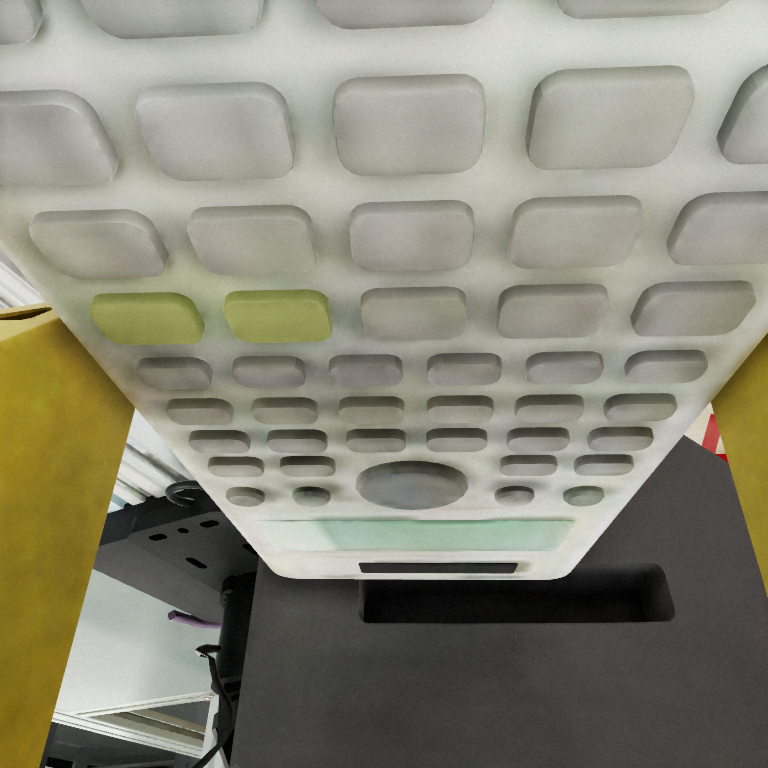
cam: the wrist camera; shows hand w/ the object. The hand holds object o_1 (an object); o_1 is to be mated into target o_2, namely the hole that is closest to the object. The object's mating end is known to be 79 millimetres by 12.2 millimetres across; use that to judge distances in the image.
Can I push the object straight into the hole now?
Not yet. Tilt the object's rear end 9° farther from the camera, pivoting on its leading end. Move the object 26.1 mm right and 3.1 mm closer to the camera. Then slide it straight in.

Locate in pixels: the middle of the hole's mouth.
(513, 592)

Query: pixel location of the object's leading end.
(419, 559)

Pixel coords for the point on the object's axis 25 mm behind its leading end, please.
(418, 532)

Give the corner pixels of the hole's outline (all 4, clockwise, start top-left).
(359, 565), (661, 562), (678, 622), (357, 624)

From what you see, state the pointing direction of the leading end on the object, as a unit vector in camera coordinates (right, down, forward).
[0.05, 0.50, 0.86]

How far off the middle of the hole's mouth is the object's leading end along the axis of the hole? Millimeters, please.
2.0 mm

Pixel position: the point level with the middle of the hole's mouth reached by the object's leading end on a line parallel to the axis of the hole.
(419, 562)

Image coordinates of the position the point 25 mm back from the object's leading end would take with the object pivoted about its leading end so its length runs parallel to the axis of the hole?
(420, 516)

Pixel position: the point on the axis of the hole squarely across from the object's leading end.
(513, 589)
